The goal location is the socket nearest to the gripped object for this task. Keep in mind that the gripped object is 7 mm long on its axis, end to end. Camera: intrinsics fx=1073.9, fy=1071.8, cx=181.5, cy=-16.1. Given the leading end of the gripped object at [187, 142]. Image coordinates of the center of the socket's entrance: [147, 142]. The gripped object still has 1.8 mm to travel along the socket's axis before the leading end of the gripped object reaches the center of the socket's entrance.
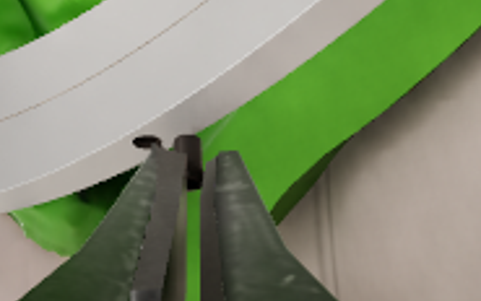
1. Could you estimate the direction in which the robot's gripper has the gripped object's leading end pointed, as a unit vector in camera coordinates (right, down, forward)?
[-0.02, -0.75, 0.67]

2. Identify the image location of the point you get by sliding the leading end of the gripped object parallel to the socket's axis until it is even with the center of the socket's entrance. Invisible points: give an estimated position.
[187, 130]

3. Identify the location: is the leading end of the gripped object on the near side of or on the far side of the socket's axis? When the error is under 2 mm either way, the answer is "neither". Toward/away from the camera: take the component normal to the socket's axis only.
near side
